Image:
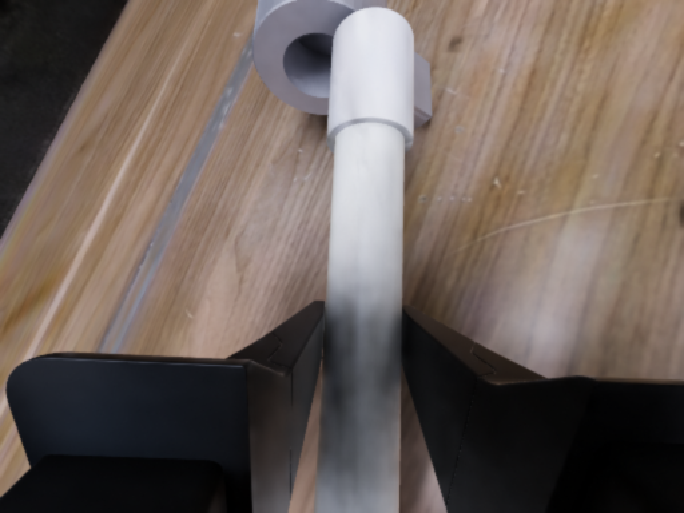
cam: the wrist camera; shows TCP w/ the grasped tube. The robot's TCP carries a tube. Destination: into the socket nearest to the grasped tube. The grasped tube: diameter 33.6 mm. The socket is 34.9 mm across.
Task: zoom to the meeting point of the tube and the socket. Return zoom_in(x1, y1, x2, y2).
zoom_in(180, 0, 580, 400)
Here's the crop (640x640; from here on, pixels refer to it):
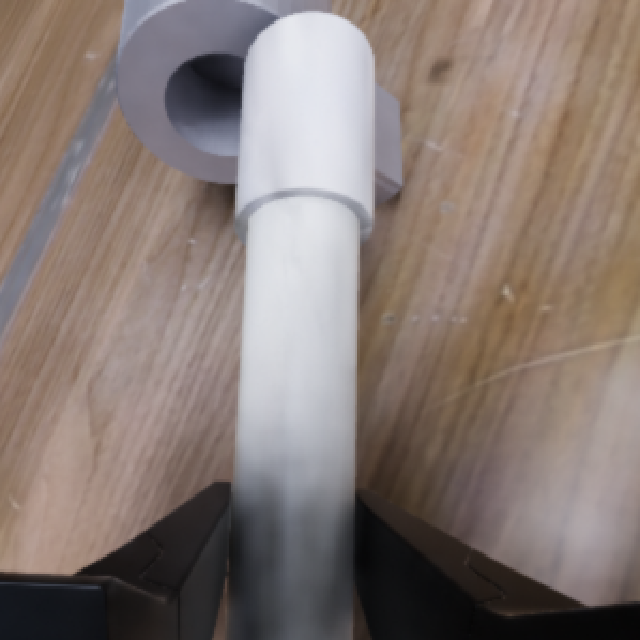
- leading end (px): (308, 75)
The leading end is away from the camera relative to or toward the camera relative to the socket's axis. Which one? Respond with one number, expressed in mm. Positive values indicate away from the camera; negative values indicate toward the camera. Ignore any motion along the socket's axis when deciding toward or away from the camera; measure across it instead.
-15.8
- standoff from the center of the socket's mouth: 3.8 mm
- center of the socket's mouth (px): (224, 110)
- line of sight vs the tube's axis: 45 degrees
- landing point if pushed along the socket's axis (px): (308, 64)
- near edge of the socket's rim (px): (221, 53)
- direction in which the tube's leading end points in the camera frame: [0.05, -0.98, 0.17]
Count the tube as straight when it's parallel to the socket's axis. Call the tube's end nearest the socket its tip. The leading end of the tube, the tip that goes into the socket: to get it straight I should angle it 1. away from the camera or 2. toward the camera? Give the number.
1
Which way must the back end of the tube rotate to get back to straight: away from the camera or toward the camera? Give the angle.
Toward the camera, 4°
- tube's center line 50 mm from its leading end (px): (301, 253)
